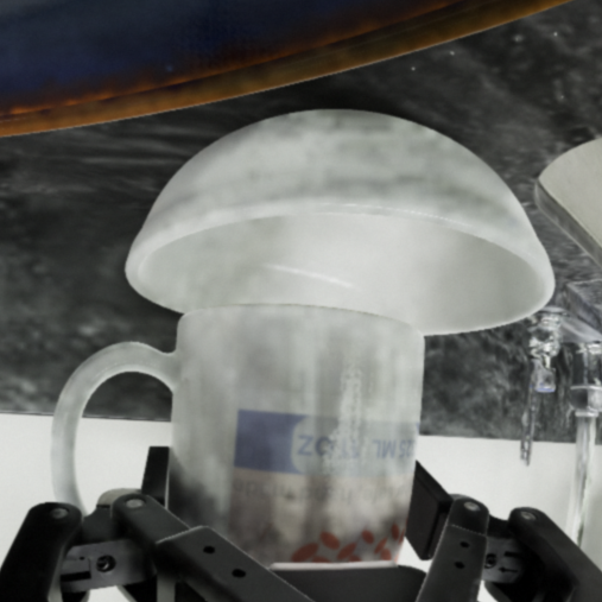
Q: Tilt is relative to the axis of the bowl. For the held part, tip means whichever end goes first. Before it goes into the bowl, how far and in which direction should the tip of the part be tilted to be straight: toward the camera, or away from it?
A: 2° away from the camera
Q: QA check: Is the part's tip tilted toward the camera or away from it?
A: The tip is tilted 2° toward the camera.
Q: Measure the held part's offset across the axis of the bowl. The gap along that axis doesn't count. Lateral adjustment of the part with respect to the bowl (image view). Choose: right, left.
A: Right
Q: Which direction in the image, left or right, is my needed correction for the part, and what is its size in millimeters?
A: Right, 12.9 mm
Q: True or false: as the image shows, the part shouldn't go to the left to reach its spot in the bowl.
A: True
